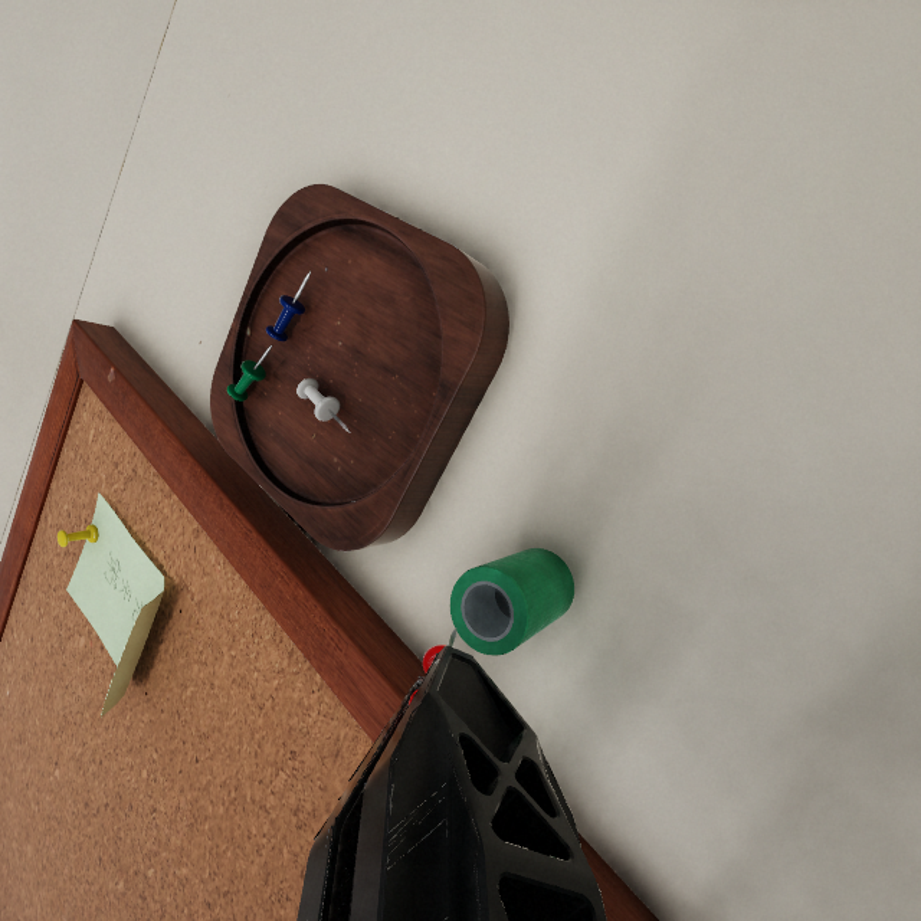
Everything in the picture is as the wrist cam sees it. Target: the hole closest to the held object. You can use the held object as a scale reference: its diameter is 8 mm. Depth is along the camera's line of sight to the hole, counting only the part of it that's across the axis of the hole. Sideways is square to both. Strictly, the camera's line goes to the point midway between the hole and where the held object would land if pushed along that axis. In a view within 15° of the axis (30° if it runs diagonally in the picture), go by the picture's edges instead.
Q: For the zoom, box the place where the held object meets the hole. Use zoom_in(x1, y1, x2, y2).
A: zoom_in(390, 560, 540, 710)
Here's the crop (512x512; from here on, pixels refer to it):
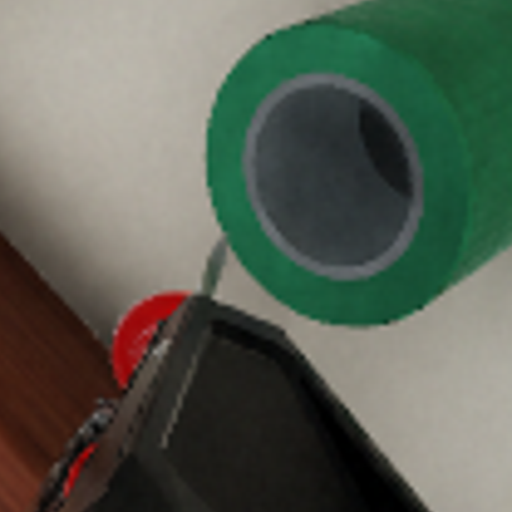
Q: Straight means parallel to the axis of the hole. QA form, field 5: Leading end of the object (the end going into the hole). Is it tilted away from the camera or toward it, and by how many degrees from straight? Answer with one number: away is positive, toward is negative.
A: 8.3°
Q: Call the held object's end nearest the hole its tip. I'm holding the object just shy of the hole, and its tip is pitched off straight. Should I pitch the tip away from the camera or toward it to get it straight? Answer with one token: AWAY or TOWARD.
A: TOWARD
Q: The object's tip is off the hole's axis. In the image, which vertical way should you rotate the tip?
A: Down
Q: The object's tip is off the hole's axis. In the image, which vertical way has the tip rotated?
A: Up
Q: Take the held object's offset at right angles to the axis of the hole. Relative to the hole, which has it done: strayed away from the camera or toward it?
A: away
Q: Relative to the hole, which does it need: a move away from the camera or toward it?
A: toward
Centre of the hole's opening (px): (330, 175)
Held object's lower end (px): (226, 231)
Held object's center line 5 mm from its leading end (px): (209, 280)
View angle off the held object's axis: 36.0 degrees
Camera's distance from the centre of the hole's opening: 11.6 cm
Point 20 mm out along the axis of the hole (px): (148, 267)
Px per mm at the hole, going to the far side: 13.8
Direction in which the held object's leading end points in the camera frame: [0.19, -0.29, 0.94]
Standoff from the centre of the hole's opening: 4.0 mm
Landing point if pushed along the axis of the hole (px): (260, 213)
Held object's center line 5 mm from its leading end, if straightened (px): (181, 253)
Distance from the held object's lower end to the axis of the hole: 5.9 mm
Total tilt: 25.7 degrees
